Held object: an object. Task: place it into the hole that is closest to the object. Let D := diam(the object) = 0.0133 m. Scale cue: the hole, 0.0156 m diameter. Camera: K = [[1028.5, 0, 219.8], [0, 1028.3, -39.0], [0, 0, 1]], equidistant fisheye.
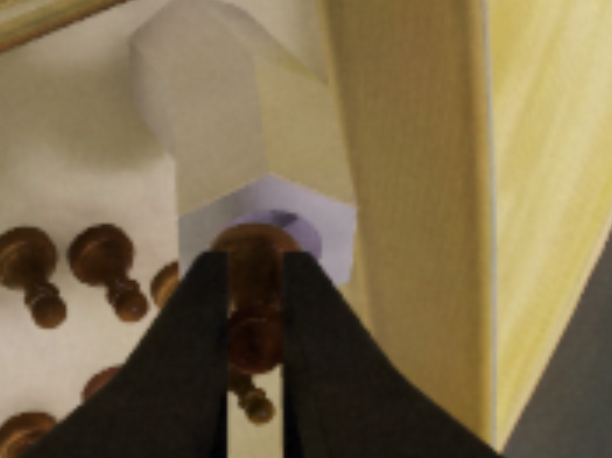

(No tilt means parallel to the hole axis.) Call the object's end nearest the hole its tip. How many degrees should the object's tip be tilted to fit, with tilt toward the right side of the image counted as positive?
-3°
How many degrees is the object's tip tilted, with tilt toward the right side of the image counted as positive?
3°
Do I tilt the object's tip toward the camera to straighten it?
Yes.
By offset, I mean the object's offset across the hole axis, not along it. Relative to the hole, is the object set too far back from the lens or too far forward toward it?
Too far forward toward the lens, 8.2 mm.
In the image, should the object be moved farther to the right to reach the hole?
Yes
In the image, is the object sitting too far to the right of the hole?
No
